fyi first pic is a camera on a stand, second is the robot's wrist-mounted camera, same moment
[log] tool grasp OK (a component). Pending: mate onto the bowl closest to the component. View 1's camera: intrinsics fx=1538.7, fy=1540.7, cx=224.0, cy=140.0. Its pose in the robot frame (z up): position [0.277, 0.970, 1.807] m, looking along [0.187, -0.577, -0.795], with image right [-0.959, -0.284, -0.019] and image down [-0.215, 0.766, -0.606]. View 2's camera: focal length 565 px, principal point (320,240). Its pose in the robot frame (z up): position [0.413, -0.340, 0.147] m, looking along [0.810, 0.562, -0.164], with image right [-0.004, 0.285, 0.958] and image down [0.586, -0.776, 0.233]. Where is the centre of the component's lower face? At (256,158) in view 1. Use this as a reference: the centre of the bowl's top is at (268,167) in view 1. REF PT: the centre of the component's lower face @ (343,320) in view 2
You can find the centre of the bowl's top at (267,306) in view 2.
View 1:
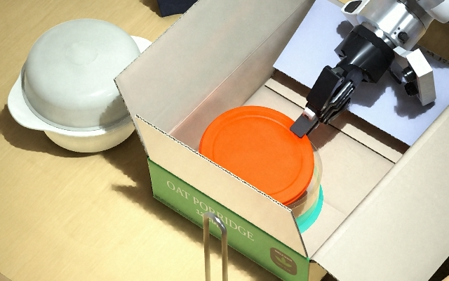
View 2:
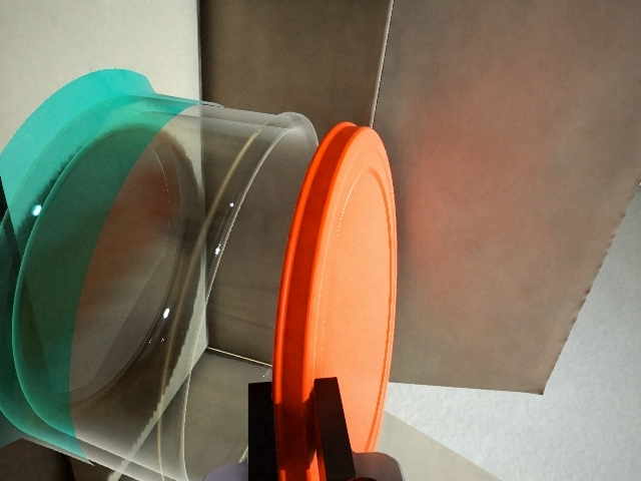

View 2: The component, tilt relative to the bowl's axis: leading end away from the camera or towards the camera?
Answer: Away
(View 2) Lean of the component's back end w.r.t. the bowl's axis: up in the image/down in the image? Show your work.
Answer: Leading end at (343,320)
10 mm back along its center line: (367,322)
If it were straight, that would be at (366,326)
The difference has a component of 3.9 px up in the image
At about 2.47 px/mm, that's 3.9 / 2.47 = 1.6 mm
Its back end leans asin(1.6 / 10) = 9° that way, so its leading end points down in the image
Final answer: Up
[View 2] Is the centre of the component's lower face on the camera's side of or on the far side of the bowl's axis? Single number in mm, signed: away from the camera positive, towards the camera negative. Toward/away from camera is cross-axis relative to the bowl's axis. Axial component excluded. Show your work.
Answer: View 2: leading end at (343,320), bowl at (267,306)
View 1: leading end at (256,158), bowl at (268,167)
Let g be the gap along the axis, d the offset away from view 2's camera, and s the offset downward in view 2
s ≈ -2.5 mm
In view 2 it looks 31.5 mm out along the axis: 0.97 g + 0.22 d = 31.5
In view 1 it looks -16.4 mm across the axis (right is positive): -0.98 d - 0.21 s = -16.4
Solving: g = 28.6 mm, d = 17.3 mm
Final answer: 17.3
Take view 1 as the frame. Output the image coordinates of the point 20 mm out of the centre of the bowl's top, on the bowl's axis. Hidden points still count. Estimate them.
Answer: (268,158)
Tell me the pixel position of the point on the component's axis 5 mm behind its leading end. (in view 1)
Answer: (257,156)
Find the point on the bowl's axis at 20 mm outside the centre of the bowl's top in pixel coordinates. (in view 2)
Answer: (316,319)
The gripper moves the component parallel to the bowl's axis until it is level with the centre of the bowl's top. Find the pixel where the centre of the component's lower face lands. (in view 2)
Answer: (278,302)
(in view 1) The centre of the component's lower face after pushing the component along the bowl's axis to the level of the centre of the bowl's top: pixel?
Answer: (256,170)
